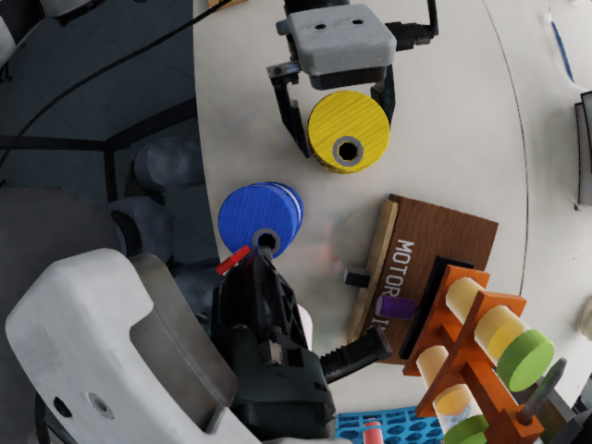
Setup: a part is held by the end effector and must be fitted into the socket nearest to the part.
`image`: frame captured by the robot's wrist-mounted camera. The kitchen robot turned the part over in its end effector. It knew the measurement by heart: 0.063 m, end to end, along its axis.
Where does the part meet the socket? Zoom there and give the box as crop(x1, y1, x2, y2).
crop(230, 200, 330, 300)
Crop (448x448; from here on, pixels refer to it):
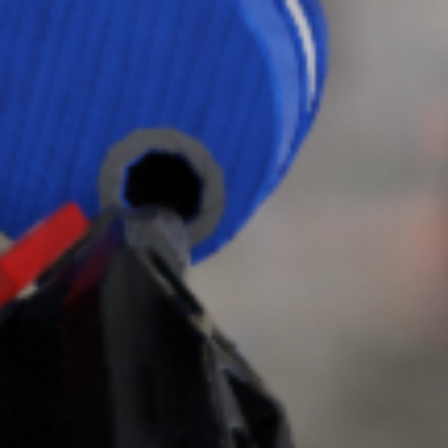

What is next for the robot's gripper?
Move the part 7 mm up in the image. Then push it straight in.

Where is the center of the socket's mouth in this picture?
(161, 191)

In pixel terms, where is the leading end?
(158, 233)

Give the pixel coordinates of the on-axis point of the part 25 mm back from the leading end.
(118, 279)

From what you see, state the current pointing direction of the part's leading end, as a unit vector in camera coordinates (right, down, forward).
[0.13, -0.17, 0.98]

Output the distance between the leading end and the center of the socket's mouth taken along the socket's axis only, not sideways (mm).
1 mm

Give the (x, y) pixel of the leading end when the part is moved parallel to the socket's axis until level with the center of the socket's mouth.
(160, 231)

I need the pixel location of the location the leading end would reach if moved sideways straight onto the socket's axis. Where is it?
(159, 193)

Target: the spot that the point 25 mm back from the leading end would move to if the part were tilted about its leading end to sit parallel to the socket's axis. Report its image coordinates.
(120, 280)

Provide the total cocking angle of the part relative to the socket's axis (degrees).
1°
